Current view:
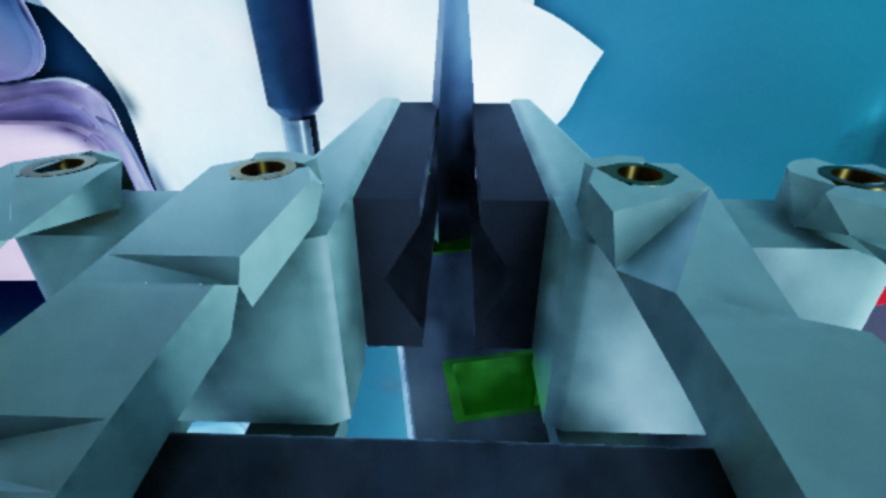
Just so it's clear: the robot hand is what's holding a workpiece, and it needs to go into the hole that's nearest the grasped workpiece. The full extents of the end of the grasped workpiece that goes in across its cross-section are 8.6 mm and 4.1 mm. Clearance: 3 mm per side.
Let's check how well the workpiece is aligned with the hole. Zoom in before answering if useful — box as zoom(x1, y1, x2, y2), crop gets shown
zoom(360, 90, 550, 280)
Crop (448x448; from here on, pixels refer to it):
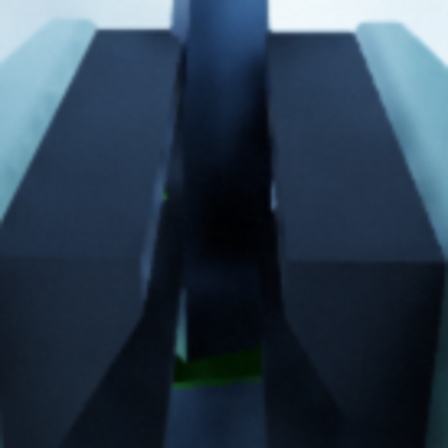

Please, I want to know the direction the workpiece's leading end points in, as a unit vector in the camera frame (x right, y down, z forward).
[0.00, 0.89, 0.46]

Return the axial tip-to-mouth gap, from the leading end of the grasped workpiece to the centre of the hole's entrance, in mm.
0.7

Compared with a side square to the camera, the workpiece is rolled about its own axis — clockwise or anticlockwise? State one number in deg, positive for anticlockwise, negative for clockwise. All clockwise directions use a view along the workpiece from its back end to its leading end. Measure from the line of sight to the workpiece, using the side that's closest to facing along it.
26

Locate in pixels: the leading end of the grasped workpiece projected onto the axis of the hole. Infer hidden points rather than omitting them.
[222, 344]

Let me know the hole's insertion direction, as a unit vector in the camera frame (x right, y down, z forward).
[0.01, 0.85, 0.53]

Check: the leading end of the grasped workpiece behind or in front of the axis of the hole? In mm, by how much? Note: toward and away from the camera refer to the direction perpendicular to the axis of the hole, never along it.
0.4 mm in front

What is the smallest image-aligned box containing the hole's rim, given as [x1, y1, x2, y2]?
[140, 318, 308, 384]

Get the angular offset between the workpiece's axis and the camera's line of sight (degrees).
64

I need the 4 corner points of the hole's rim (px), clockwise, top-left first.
[140, 331], [284, 318], [308, 370], [153, 384]

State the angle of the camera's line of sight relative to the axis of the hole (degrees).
59

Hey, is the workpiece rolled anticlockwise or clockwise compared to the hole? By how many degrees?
15 degrees anticlockwise

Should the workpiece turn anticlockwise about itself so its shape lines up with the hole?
no

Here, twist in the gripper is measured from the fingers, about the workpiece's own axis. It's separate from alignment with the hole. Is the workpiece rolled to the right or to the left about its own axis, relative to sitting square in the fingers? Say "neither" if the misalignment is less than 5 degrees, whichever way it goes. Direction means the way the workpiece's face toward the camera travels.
right

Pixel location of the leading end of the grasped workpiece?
[216, 346]

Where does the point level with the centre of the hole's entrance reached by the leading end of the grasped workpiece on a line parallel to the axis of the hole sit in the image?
[216, 352]

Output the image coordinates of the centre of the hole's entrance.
[222, 350]

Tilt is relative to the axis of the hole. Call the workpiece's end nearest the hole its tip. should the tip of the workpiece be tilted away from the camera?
yes

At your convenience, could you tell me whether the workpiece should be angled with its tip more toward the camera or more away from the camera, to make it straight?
Away

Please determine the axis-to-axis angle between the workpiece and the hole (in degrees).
5
